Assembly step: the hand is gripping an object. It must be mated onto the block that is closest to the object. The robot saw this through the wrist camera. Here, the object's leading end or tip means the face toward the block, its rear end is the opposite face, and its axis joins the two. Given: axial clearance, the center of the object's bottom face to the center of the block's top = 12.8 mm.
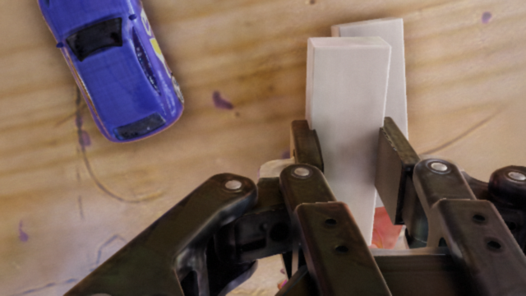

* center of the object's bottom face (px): [337, 139]
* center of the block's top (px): [377, 120]
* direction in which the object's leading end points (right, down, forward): [-0.03, -0.41, 0.91]
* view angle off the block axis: 22°
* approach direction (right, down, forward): [-0.07, -0.28, 0.96]
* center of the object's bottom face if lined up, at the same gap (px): [387, 128]
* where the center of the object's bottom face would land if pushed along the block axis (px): [330, 130]
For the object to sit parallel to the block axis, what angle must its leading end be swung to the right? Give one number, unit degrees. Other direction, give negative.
-2
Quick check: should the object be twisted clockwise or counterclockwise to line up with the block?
counterclockwise
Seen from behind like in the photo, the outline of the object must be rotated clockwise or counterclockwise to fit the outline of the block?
counterclockwise
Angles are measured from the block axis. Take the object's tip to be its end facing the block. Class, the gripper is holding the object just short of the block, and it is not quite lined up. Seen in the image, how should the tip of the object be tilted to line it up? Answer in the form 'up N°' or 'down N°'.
down 8°
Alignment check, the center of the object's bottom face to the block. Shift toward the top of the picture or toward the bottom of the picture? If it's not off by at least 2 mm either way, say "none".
up
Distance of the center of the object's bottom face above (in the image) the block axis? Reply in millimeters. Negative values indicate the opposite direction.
-4.0
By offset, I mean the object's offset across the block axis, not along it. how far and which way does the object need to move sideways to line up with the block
18.4 mm right
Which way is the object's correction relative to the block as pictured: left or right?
Right
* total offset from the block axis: 18.8 mm
